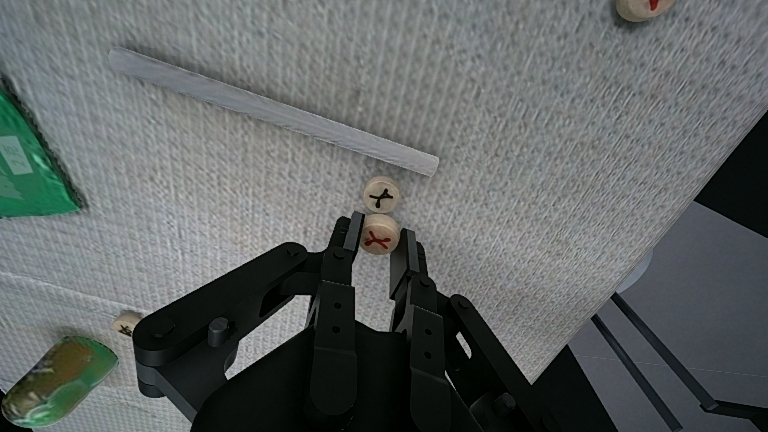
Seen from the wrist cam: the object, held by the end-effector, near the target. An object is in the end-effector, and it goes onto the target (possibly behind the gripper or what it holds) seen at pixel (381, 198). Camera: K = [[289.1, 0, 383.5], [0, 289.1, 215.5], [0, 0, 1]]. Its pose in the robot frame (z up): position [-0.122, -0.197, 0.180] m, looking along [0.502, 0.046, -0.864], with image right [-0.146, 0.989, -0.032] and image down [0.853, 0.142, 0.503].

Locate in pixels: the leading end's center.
(379, 228)
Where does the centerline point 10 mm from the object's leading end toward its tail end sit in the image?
(377, 239)
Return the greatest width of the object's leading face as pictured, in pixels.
40 px
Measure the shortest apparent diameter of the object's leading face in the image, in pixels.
31 px
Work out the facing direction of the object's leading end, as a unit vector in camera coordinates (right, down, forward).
[0.08, -0.60, 0.80]
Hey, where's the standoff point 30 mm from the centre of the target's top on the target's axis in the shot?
(379, 222)
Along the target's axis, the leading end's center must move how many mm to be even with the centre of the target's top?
23.2 mm
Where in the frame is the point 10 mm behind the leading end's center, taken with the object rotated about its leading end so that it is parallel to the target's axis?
(378, 238)
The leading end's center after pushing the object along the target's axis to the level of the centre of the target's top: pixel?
(380, 209)
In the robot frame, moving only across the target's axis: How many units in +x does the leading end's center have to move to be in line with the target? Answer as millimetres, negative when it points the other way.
-8.4
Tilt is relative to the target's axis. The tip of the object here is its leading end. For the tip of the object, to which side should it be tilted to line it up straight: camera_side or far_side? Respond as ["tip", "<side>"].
["tip", "far_side"]
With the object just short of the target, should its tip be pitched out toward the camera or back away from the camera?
Back away from the camera
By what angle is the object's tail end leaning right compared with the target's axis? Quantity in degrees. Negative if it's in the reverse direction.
-2
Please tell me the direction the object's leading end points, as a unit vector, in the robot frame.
[-0.12, 0.03, -0.99]
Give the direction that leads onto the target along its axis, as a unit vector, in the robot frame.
[0.00, 0.00, -1.00]
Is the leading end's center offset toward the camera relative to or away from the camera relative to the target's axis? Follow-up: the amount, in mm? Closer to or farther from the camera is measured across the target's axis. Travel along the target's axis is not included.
Away, 8.5 mm
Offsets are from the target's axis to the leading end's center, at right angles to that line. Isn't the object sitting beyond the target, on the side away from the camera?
Yes
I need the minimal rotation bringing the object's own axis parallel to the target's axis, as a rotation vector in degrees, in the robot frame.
[-2, -7, 0]
